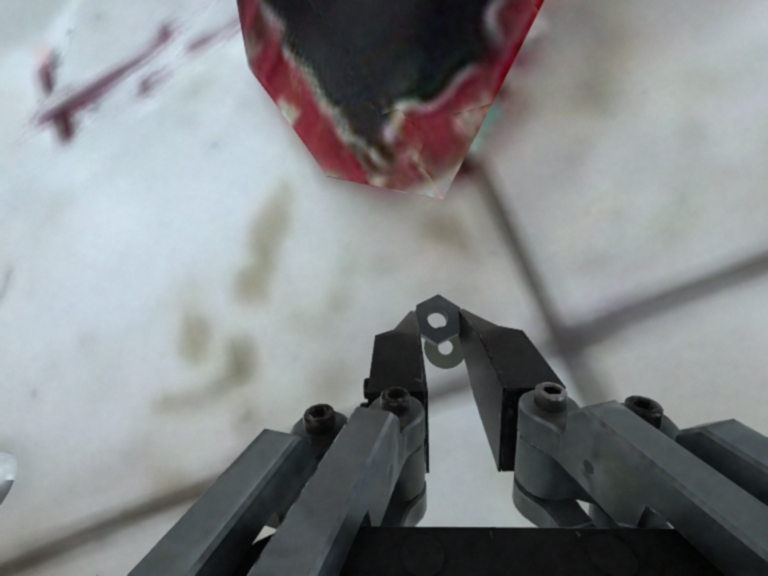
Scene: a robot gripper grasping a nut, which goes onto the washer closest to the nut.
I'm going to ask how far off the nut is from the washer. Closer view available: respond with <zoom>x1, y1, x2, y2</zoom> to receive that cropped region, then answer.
<zoom>380, 250, 510, 380</zoom>
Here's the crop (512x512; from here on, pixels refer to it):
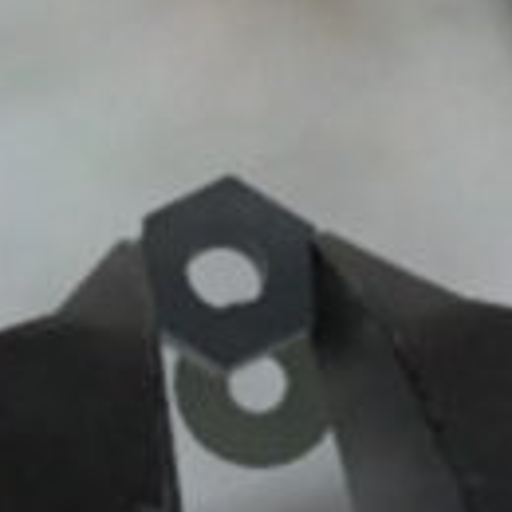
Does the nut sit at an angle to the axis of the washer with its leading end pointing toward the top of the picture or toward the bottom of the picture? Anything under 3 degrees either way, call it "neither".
down
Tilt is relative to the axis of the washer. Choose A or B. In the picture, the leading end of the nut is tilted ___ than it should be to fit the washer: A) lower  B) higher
A
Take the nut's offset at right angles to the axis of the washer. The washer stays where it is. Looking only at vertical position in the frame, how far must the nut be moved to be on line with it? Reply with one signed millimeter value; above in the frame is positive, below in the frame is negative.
-8.7 mm
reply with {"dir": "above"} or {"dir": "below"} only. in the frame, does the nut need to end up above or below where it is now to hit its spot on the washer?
{"dir": "below"}
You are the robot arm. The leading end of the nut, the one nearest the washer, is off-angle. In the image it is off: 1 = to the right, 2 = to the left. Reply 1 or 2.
2
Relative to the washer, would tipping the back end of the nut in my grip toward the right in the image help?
No
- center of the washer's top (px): (256, 383)
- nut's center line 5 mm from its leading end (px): (225, 274)
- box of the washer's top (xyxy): [173, 299, 342, 468]
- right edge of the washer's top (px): (343, 383)
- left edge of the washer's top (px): (172, 383)
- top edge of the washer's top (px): (254, 299)
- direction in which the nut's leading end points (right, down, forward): [0.06, 0.30, 0.95]
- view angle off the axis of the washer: 2 degrees
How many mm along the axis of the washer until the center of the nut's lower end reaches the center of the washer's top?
Can't tell exactly from nearly end-on: probably 4 to 19 mm. A side view would help.
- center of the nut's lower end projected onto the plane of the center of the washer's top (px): (226, 291)
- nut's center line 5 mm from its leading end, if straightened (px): (217, 283)
